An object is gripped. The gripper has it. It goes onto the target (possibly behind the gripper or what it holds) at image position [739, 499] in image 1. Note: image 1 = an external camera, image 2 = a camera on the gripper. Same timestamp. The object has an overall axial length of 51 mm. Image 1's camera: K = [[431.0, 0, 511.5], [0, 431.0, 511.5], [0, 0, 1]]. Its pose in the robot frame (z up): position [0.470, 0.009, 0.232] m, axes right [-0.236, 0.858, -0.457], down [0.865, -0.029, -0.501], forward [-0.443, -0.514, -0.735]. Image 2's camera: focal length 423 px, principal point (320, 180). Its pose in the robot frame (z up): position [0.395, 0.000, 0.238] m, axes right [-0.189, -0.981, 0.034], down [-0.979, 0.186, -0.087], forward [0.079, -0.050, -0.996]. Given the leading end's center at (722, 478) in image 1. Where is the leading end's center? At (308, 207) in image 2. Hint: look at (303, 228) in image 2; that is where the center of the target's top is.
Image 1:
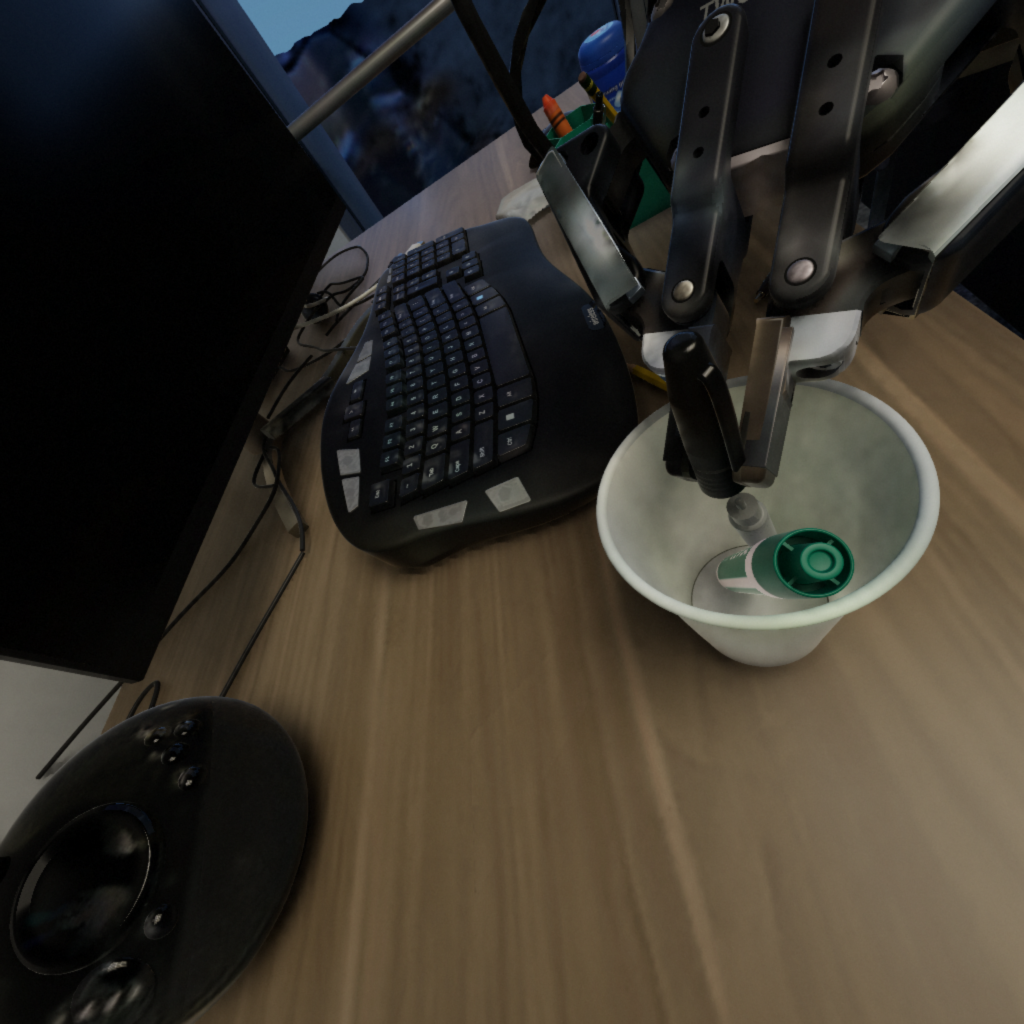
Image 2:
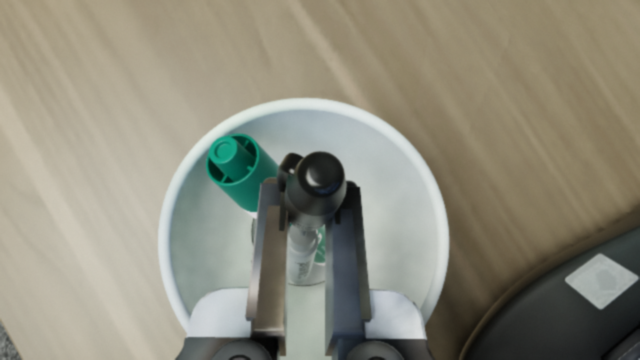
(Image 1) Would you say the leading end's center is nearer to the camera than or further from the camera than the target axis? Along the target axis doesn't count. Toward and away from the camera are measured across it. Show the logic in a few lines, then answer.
Leading end at (722, 478), target at (739, 499)
Gap along the axis ≈ 19.9 mm
Pushed straight on, it lands at (729, 515)
Its miss has a component of 14.4 px nearer to the camera
Scale that way ≈ 2.84 px/mm
Offset = 14.4 / 2.84 = 5.1 mm
So: nearer
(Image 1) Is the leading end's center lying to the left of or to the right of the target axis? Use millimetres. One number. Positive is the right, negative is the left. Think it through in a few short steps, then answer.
Leading end at (722, 478), target at (739, 499)
Gap along the axis ≈ 19.9 mm
Pushed straight on, it lands at (729, 515)
Its miss has a component of 11.9 px to the left
Scale that way ≈ 3.71 px/mm
Offset = 11.9 / 3.71 = 3.2 mm
So: -3.2
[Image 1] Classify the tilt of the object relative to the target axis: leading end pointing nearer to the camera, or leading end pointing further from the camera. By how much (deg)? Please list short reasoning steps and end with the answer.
Leading end at (722, 478)
50 mm back along its center line: (682, 344)
If it were straight, that would be at (696, 325)
The difference has a component of 13.0 px nearer to the camera
At about 3.58 px/mm, that's 13.0 / 3.58 = 3.6 mm
Its back end leans asin(3.6 / 50) = 4° that way, so its leading end points further from the camera
So: further, 4°
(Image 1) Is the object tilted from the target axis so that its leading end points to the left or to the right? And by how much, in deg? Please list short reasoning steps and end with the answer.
Leading end at (722, 478)
50 mm back along its center line: (682, 344)
If it were straight, that would be at (696, 325)
The difference has a component of 16.5 px to the left
At about 6.12 px/mm, that's 16.5 / 6.12 = 2.7 mm
Its back end leans asin(2.7 / 50) = 3° that way, so its leading end points to the right
So: right, 3°
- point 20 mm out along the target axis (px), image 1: (733, 460)
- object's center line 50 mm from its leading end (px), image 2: (320, 172)
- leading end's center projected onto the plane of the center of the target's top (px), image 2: (307, 209)
